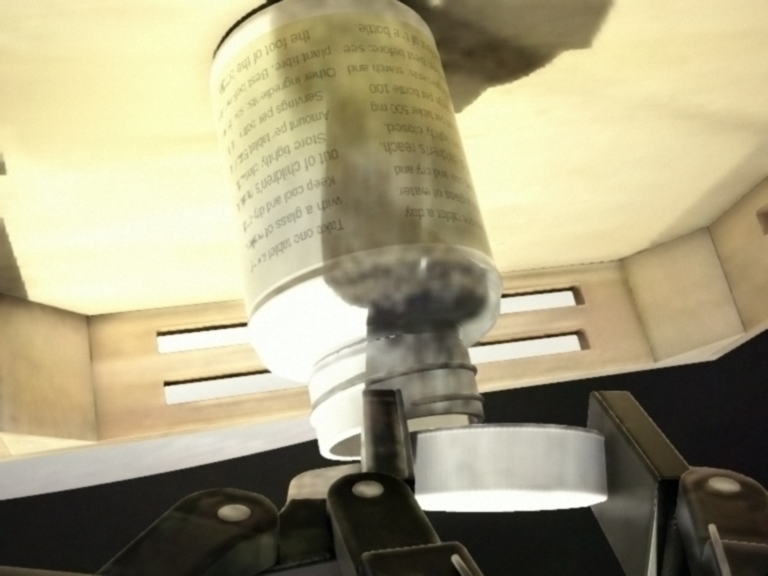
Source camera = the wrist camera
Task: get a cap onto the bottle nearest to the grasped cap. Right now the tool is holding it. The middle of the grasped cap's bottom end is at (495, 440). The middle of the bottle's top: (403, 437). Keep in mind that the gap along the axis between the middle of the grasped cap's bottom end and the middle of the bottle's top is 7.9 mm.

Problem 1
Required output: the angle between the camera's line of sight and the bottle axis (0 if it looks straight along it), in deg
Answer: 79°

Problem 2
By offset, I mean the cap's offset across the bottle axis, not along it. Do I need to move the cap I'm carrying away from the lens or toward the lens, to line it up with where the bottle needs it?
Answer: I need to move it away from the lens.

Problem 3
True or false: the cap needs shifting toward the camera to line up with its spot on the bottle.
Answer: False

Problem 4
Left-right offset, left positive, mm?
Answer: -17 mm

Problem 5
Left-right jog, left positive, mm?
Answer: 17 mm

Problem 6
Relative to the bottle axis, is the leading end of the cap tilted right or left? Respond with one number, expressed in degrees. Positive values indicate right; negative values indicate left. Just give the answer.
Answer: 12

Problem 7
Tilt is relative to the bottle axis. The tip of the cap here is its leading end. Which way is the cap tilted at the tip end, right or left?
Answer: Right

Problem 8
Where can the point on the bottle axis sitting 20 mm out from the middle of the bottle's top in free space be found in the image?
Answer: (424, 535)

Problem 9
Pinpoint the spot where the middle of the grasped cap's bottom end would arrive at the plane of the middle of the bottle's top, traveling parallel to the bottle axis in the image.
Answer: (485, 400)

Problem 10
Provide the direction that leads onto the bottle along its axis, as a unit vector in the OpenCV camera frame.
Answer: [-0.20, -0.91, 0.36]

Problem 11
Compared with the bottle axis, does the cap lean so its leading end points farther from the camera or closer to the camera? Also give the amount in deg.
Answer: closer, 2°

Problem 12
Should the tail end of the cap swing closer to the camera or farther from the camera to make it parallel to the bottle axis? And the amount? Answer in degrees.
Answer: closer, 2°

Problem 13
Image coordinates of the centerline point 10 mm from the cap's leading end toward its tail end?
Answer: (498, 495)
